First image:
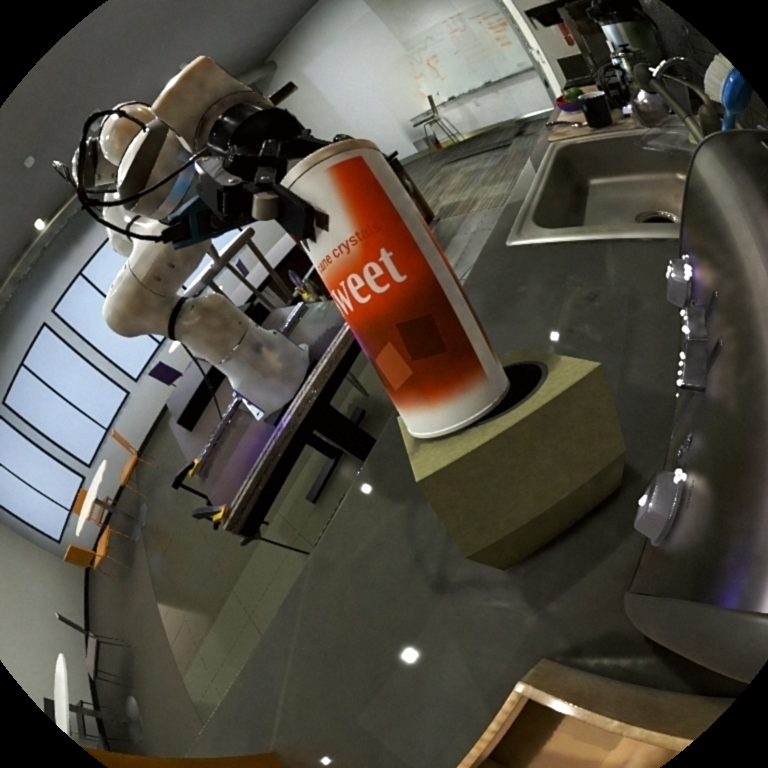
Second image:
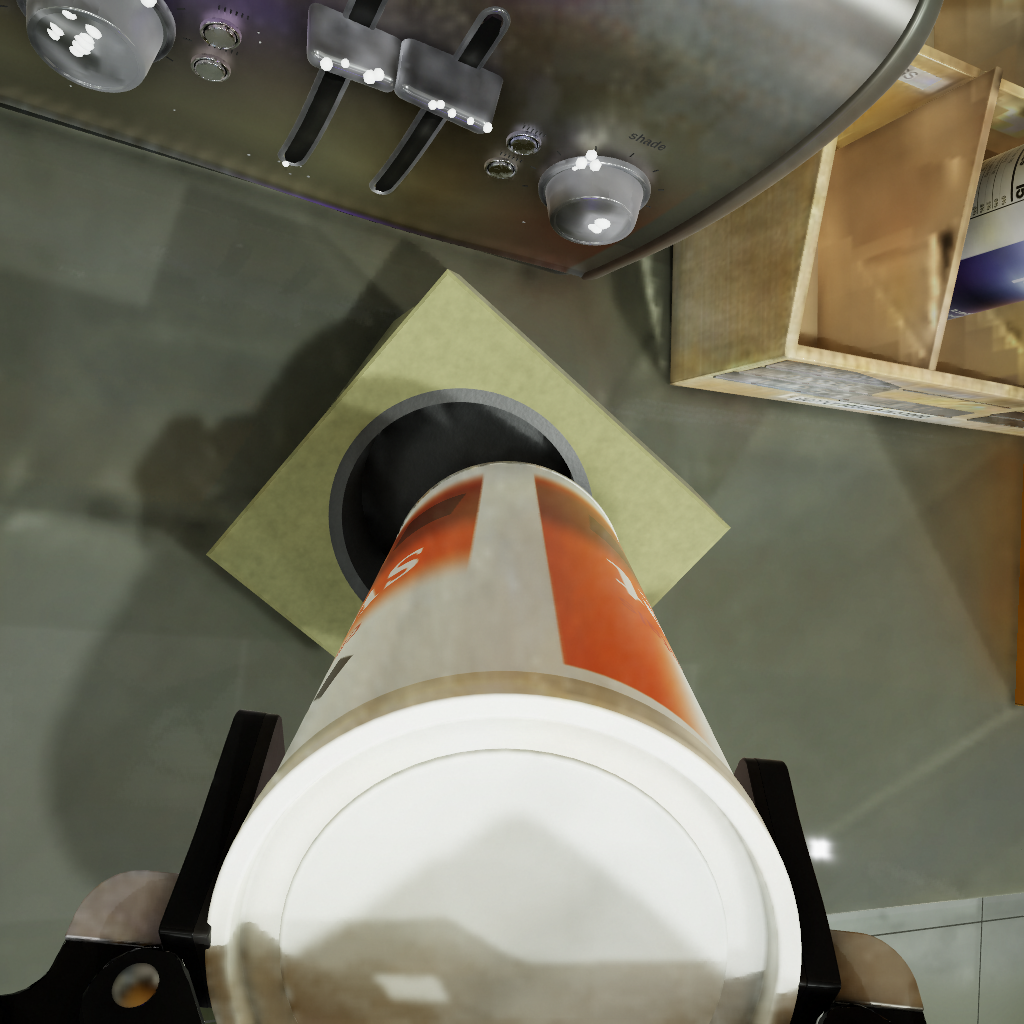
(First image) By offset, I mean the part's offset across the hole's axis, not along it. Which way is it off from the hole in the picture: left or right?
Left

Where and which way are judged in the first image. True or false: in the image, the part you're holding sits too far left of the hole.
True
